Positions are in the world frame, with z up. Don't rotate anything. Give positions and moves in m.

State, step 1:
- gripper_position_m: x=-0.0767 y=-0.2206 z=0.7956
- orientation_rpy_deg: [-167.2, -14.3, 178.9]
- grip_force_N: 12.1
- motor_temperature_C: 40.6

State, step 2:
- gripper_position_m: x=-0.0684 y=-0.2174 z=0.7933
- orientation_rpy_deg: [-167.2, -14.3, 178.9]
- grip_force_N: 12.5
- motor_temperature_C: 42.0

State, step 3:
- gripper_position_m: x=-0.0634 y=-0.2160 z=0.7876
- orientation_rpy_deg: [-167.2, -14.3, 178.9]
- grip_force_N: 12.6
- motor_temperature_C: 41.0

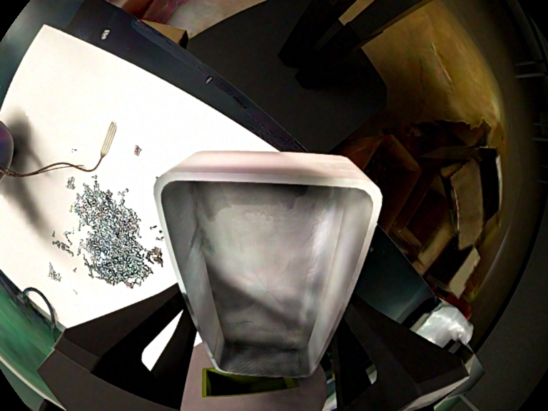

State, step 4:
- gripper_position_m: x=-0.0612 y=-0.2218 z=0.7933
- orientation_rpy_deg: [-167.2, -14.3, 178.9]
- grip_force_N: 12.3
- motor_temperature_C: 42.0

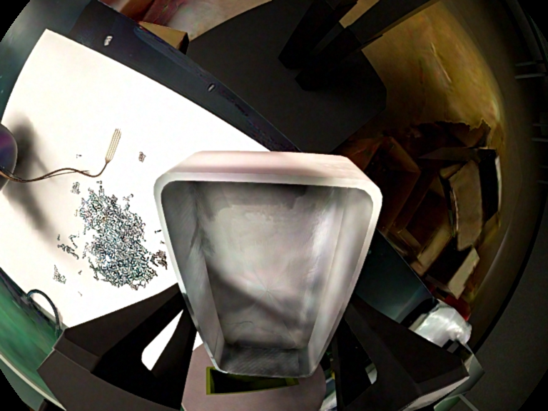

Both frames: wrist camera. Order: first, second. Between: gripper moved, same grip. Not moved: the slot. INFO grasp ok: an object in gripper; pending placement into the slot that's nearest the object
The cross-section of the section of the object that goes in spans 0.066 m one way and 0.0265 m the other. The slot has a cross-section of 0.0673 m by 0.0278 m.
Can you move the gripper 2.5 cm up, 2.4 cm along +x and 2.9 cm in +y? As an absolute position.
x=-0.0372 y=-0.1928 z=0.8183
